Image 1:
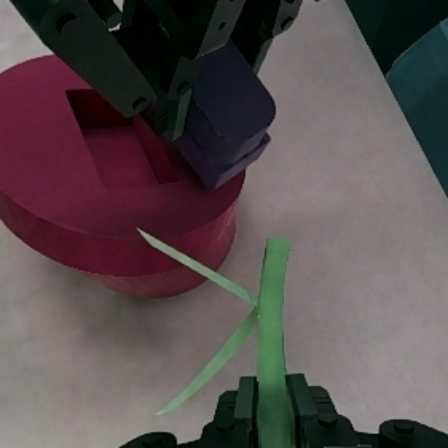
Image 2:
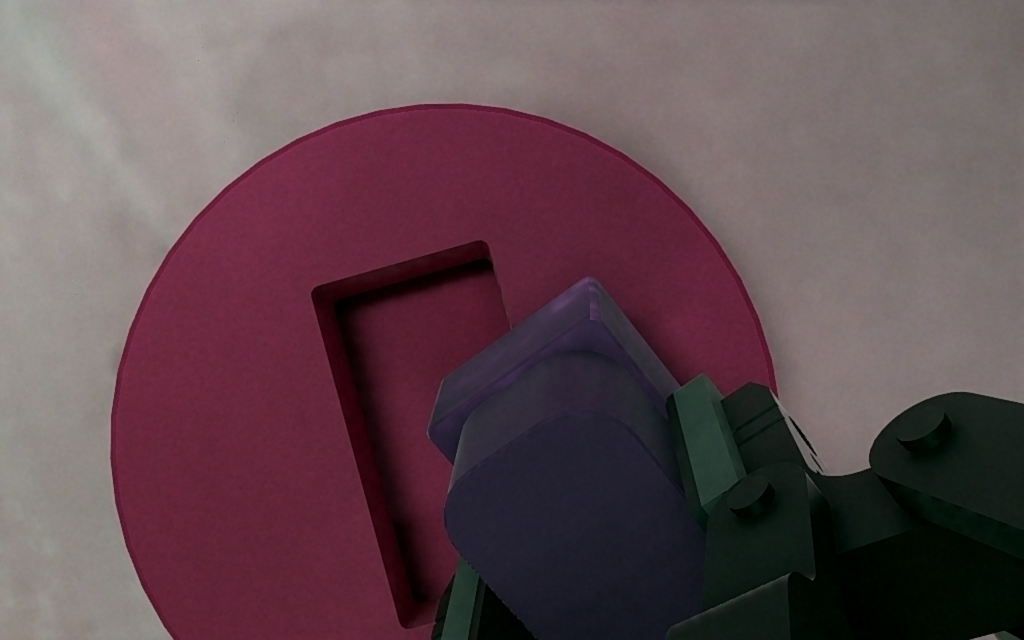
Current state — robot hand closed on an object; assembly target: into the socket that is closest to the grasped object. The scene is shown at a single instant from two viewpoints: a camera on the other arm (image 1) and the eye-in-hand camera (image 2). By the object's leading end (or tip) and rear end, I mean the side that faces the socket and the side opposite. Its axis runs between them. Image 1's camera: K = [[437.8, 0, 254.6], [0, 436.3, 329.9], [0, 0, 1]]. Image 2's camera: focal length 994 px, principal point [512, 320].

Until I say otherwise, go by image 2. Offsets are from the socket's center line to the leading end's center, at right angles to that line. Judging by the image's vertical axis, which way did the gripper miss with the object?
Down
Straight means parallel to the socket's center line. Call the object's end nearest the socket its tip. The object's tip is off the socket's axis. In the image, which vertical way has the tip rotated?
Up
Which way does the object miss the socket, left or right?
right
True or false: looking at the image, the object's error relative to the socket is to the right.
True
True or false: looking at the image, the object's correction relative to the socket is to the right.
False
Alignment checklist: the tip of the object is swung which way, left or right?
right
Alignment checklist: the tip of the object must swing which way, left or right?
left
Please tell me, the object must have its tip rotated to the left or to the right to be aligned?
To the left.
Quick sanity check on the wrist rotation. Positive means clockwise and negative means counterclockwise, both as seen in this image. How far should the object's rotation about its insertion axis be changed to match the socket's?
21°
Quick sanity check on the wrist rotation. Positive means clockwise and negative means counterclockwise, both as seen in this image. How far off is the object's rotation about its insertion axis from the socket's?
-21°
